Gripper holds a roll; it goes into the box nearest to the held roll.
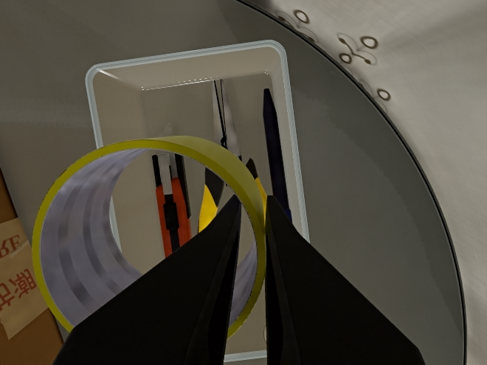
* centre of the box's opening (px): (205, 213)
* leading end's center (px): (183, 216)
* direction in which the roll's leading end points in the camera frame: [0.01, -0.09, 1.00]
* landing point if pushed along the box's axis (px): (184, 214)
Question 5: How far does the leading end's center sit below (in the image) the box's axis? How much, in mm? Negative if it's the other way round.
1
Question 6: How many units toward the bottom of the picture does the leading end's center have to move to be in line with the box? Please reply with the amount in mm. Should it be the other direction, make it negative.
-1
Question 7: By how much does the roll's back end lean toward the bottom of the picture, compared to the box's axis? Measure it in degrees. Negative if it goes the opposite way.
1
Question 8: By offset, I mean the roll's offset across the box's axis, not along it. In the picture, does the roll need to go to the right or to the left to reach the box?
It needs to go to the right.
